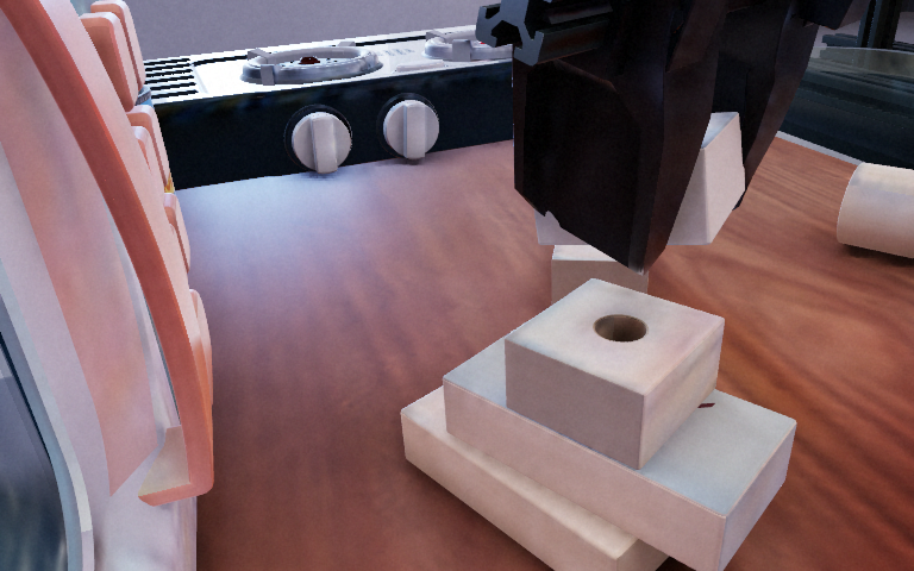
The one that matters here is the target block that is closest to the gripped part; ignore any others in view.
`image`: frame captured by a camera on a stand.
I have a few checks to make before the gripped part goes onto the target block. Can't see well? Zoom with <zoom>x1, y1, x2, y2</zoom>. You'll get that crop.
<zoom>400, 40, 840, 480</zoom>
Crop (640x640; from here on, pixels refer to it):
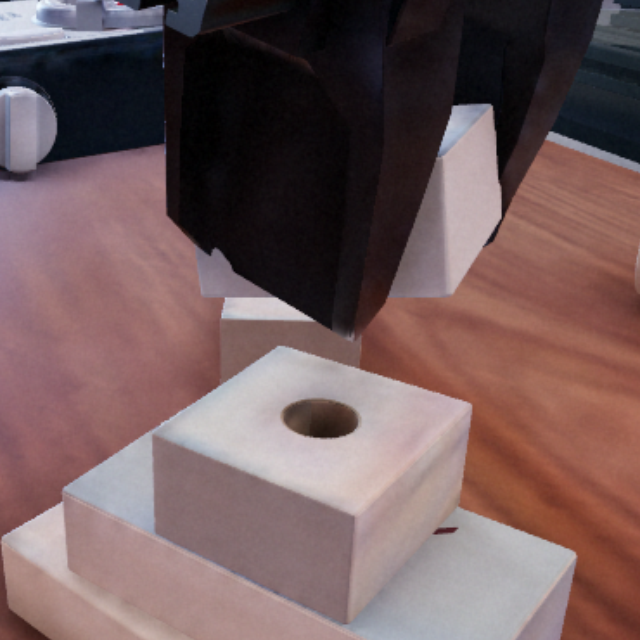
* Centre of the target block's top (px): (313, 417)
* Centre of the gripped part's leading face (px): (356, 257)
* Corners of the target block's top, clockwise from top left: (148, 431), (280, 343), (475, 402), (357, 516)
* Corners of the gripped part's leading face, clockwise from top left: (199, 299), (286, 227), (502, 218), (451, 298)
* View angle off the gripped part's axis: 73°
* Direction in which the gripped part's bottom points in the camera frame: [0.18, 0.92, 0.34]
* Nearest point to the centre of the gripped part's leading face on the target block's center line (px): (320, 285)
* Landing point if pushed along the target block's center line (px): (347, 384)
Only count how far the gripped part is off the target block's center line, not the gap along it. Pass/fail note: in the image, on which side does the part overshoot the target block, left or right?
Right
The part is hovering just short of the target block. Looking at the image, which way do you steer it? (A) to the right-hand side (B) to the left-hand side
B
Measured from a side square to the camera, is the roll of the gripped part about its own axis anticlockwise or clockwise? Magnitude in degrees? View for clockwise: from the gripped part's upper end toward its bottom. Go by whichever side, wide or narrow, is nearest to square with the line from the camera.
18° clockwise
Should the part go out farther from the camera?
No
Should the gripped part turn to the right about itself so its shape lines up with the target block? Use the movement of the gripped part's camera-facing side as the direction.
No
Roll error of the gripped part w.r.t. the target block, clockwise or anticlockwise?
Anticlockwise
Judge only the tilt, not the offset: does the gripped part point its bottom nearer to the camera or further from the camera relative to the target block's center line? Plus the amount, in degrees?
5° nearer
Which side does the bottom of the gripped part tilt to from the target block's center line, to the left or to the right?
Right
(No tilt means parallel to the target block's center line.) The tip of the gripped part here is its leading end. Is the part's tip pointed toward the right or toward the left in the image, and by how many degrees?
Toward the right, 9°
